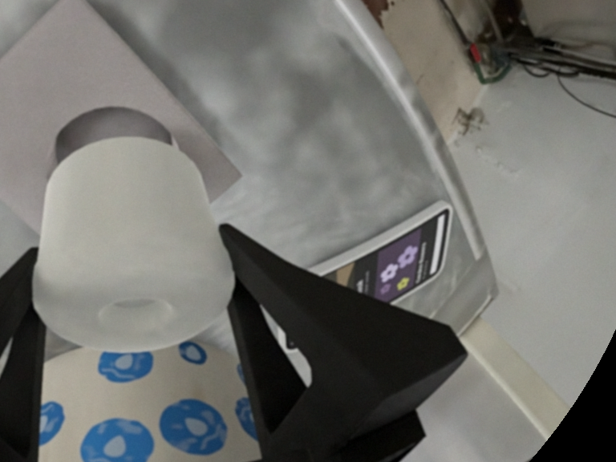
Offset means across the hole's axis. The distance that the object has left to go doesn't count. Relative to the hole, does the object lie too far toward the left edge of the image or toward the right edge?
It lies too far toward the right edge.
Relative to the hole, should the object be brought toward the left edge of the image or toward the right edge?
It should be brought toward the left edge.
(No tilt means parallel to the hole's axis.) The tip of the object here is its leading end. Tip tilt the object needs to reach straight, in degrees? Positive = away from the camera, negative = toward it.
+15°
